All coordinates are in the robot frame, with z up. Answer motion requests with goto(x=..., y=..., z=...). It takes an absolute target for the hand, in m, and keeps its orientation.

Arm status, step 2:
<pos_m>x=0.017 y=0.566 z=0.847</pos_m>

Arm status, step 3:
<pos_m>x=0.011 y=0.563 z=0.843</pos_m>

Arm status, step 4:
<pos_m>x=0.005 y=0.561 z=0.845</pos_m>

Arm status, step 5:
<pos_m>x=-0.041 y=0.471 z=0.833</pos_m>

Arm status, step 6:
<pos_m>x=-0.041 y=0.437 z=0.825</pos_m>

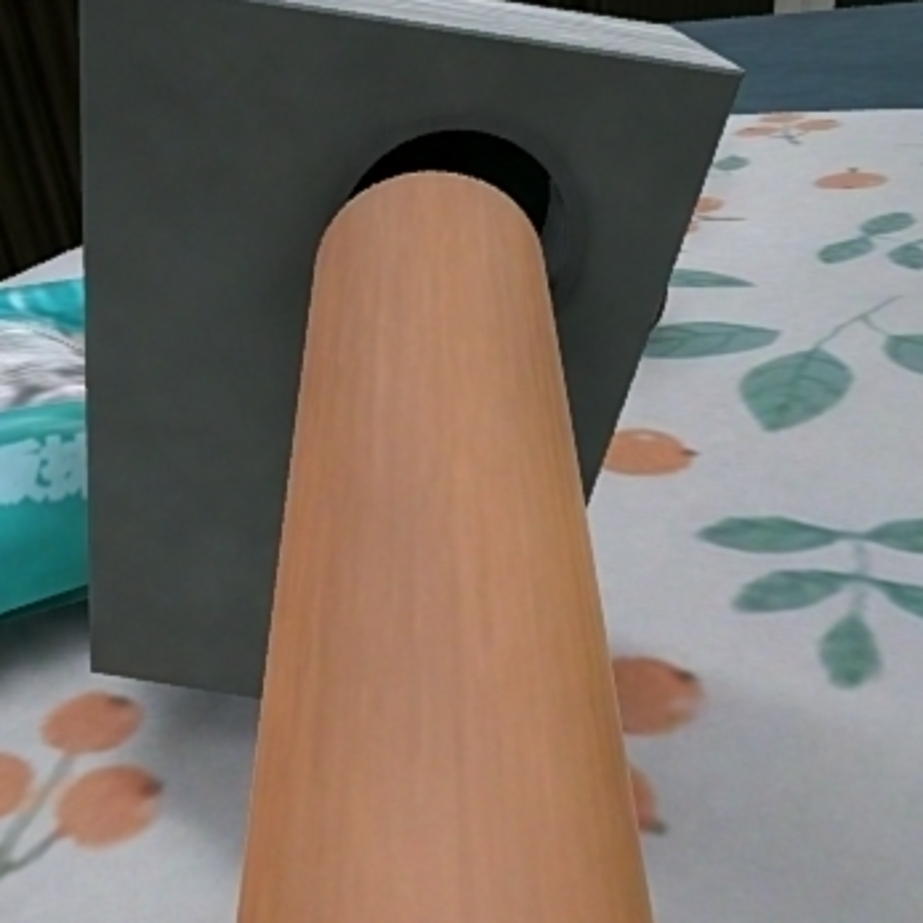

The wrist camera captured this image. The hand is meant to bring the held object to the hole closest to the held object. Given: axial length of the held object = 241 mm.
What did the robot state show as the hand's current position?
x=-0.041 y=0.437 z=0.825
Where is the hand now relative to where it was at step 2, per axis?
x=-0.058 y=-0.129 z=-0.022
